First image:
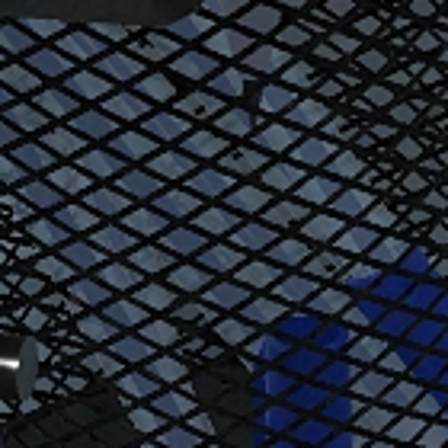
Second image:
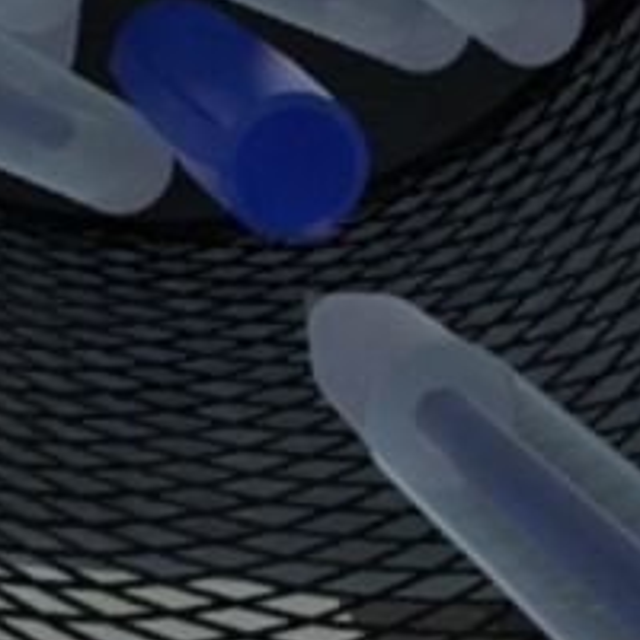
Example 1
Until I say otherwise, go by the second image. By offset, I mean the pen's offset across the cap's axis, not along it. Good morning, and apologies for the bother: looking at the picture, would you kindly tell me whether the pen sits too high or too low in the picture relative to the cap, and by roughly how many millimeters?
Too low, by 1 mm
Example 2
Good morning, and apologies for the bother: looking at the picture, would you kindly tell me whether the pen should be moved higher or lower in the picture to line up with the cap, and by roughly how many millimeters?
Higher, by 1 mm
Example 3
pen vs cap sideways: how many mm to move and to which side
5 mm, right
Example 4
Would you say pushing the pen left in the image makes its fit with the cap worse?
Yes
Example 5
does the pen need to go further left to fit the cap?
no
